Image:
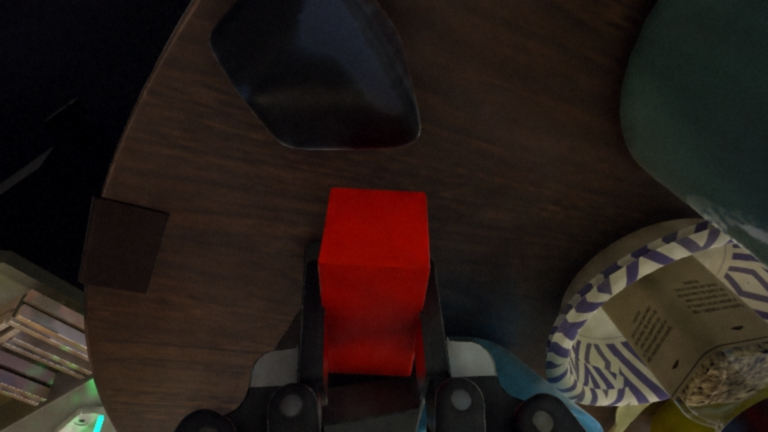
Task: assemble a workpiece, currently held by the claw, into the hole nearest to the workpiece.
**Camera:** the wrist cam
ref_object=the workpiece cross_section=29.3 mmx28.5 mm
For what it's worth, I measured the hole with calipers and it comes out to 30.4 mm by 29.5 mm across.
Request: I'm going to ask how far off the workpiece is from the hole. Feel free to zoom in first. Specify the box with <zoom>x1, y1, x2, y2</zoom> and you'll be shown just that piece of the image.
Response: <zoom>240, 152, 520, 432</zoom>
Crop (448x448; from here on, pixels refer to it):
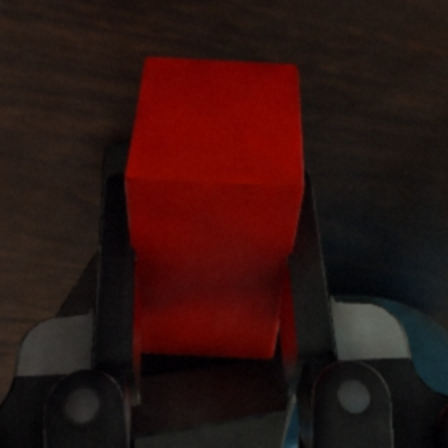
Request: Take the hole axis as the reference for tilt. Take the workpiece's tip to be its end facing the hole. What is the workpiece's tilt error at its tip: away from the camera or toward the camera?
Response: The tip is off by 6° away from the camera.
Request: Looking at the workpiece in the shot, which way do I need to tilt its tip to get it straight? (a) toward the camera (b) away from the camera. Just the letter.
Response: a
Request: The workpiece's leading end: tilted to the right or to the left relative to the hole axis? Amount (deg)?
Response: 0°
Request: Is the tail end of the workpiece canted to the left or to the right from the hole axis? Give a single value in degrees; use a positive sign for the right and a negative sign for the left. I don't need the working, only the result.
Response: 0
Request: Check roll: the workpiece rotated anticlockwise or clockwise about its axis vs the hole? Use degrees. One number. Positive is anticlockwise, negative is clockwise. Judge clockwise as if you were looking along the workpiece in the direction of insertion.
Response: -12
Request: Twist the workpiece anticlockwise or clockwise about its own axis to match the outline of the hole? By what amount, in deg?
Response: 12° anticlockwise
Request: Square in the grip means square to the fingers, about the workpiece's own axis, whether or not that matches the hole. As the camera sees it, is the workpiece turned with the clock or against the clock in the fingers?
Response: with
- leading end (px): (209,296)
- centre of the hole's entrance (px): (189,309)
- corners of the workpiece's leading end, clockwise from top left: (154,239), (271,245), (273,361), (139,354)
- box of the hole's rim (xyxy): [120, 251, 266, 378]
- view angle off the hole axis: 35°
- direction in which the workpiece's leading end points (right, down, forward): [-0.04, 0.71, 0.70]
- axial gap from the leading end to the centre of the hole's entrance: 5.0 mm
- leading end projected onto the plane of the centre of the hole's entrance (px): (209,309)
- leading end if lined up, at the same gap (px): (190,296)
